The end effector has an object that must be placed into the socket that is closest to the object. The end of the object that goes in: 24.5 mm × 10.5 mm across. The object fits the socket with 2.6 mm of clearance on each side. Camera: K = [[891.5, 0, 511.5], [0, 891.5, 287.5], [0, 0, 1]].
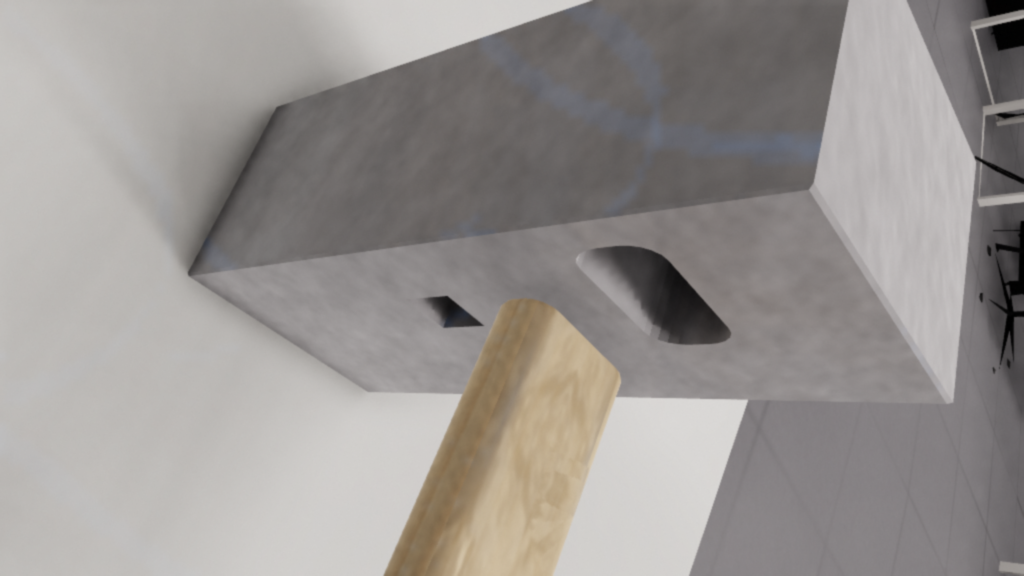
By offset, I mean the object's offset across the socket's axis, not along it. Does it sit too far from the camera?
Yes.
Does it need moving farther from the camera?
No.
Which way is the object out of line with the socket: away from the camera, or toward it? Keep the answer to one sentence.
It is out of line away from the camera.
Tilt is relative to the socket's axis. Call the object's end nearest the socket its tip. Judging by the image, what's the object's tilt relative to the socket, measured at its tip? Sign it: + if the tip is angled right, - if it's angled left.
4°
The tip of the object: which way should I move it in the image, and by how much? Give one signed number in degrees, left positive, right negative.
4°
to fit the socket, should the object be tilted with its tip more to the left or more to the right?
left
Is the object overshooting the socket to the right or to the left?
left
